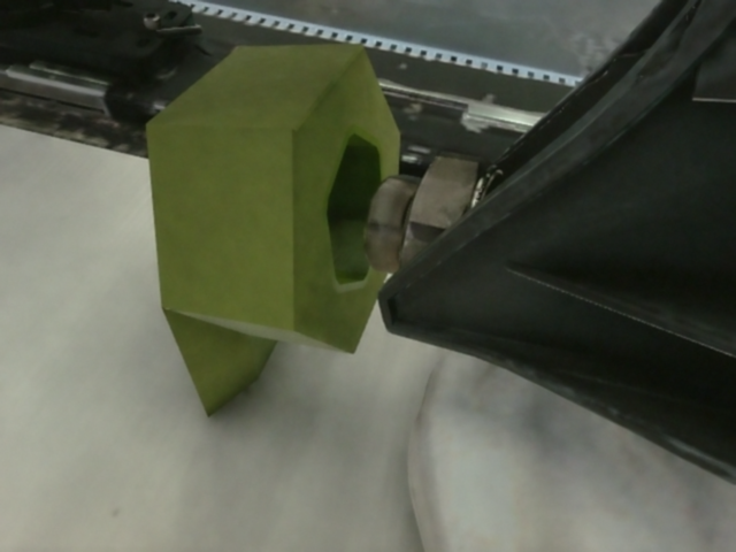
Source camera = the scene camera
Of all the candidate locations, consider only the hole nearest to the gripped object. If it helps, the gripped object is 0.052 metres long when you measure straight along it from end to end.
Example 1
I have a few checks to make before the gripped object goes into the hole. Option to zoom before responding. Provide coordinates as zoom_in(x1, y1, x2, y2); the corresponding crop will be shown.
zoom_in(250, 100, 520, 370)
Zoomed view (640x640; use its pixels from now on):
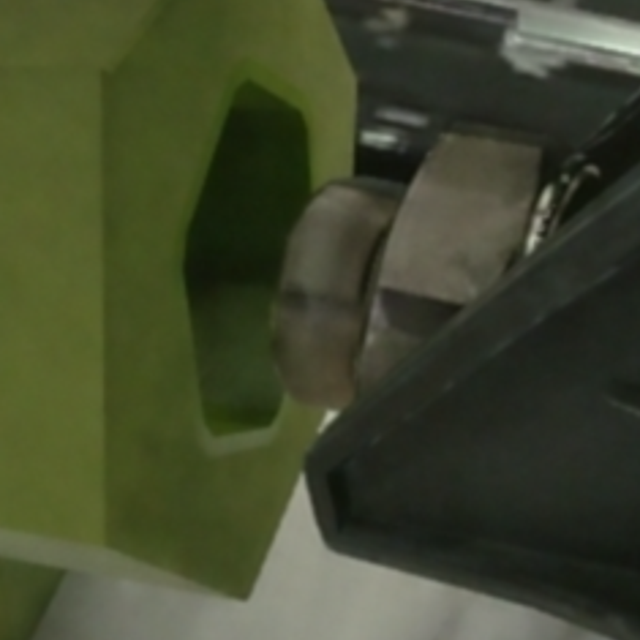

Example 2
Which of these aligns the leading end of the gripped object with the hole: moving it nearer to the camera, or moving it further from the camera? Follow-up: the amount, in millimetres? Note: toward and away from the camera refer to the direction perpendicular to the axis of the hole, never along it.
further, 4 mm

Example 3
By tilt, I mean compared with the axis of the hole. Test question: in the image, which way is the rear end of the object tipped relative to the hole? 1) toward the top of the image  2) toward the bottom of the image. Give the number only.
2

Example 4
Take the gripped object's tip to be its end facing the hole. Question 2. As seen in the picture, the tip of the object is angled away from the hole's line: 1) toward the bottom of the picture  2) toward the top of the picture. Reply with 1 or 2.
2

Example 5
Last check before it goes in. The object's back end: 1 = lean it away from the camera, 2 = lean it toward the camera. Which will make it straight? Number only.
1

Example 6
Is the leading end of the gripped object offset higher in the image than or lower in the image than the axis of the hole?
lower

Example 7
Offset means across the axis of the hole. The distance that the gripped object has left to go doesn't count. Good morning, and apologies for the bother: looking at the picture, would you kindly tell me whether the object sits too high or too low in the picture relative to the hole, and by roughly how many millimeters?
Too low, by 2 mm
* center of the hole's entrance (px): [259, 266]
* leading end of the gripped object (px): [317, 286]
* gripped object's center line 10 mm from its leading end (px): [396, 304]
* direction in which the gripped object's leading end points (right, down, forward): [-0.89, -0.25, 0.39]
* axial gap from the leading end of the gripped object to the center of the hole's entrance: 9 mm
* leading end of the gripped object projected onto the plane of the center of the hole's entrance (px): [246, 279]
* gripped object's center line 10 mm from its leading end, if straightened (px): [400, 293]
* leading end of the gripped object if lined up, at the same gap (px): [329, 272]
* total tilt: 9 degrees
